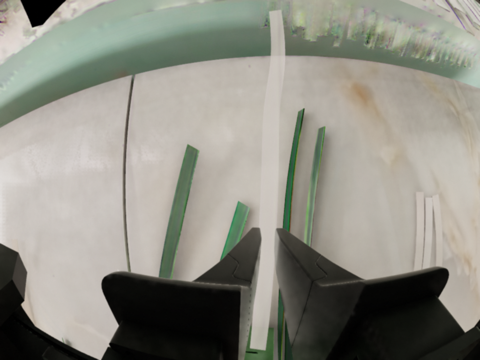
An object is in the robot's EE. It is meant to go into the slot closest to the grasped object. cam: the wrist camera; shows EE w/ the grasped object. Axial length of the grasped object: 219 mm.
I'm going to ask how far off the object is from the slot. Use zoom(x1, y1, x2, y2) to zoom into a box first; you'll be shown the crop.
zoom(200, 260, 300, 360)
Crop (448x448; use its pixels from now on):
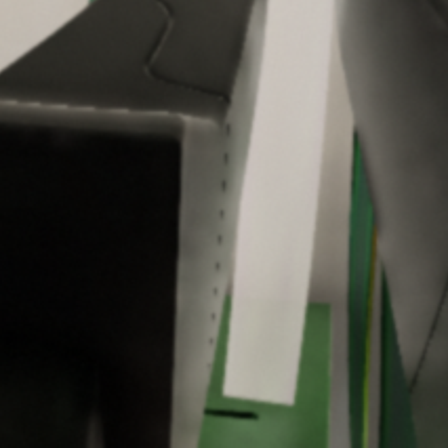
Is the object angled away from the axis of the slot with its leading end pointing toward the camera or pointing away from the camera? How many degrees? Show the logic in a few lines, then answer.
If it were straight, the object would be seen about 56° from end-on
It's seen about 54° from end-on
Its rear end leans 56 - 54 = 2° toward the camera, so its leading end points away from the camera
=> Away, 2°
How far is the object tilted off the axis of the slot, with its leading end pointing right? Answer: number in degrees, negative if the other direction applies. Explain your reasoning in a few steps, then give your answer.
Leading end at (258, 400)
30 mm back along its center line: (284, 200)
If it were straight, that would be at (280, 196)
The difference has a component of 3.8 px right
At about 8.64 px/mm, that's 3.8 / 8.64 = 0.4 mm
Its rear end leans asin(0.4 / 30) = 1° that way, so its leading end points left
=> -1
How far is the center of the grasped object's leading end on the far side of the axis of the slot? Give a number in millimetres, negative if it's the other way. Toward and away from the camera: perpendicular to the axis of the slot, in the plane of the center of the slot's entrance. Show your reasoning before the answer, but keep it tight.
Leading end at (258, 400), slot at (216, 412)
Gap along the axis ≈ 0.8 mm
Pushed straight in, it lands at (257, 405)
Its miss has a component of 10.4 px away from the camera
Scale that way ≈ 4.23 px/mm
Offset = 10.4 / 4.23 = 2.5 mm
=> 2.5
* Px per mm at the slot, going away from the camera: 4.3
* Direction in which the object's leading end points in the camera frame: [-0.08, 0.99, -0.13]
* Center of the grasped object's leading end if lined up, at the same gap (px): (217, 407)
